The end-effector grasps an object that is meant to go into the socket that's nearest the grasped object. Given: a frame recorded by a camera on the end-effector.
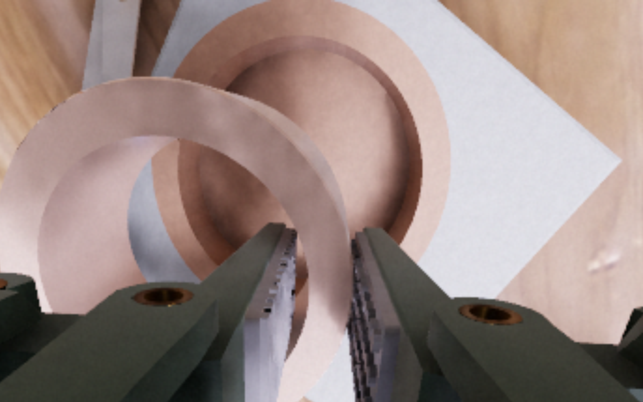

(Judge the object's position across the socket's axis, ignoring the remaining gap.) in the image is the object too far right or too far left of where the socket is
too far left
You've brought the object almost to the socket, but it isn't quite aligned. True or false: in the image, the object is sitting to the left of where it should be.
True
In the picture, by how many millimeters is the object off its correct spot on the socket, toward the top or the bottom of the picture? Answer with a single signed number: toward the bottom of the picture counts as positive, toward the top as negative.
+13.8 mm
